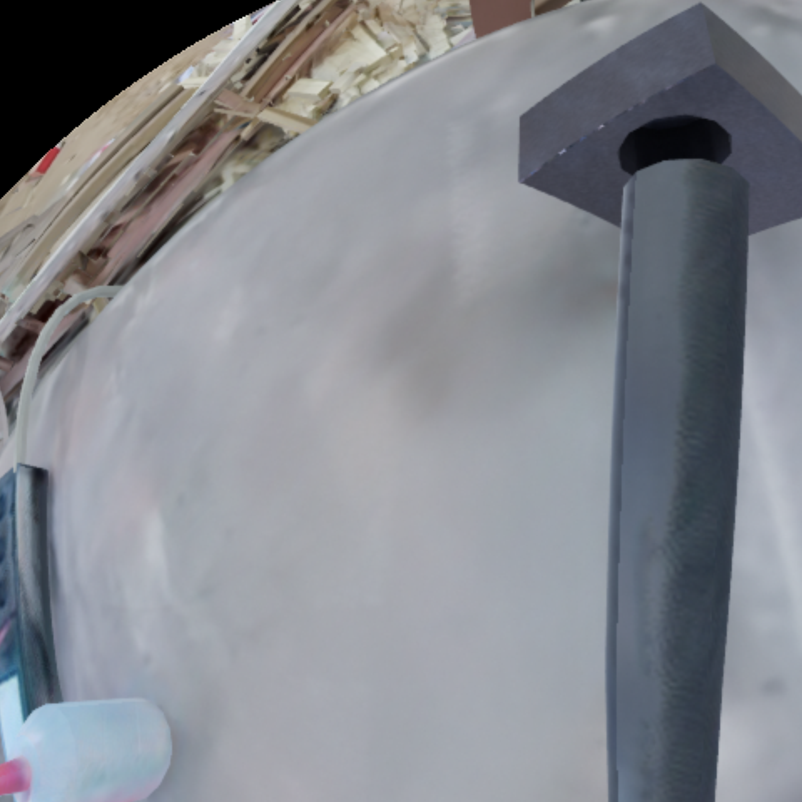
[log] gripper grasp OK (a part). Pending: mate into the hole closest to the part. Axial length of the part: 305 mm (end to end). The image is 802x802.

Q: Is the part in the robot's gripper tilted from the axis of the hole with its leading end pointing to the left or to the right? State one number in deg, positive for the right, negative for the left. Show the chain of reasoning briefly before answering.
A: Leading end at (686, 190)
50 mm back along its center line: (682, 329)
If it were straight, that would be at (701, 321)
The difference has a component of 20.1 px to the left
At about 3.73 px/mm, that's 20.1 / 3.73 = 5.4 mm
Its tail end leans asin(5.4 / 50) = 6° that way, so its leading end points to the right
Answer: 6

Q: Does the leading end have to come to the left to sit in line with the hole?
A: yes

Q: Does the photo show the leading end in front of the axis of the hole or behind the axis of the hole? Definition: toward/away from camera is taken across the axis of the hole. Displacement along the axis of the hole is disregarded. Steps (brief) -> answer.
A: Leading end at (686, 190), hole at (674, 151)
Gap along the axis ≈ 37.3 mm
Pushed straight in, it lands at (676, 115)
Its miss has a component of 35.0 px toward the viewer
Scale that way ≈ 1.83 px/mm
Offset = 35.0 / 1.83 = 19.1 mm
Answer: in front
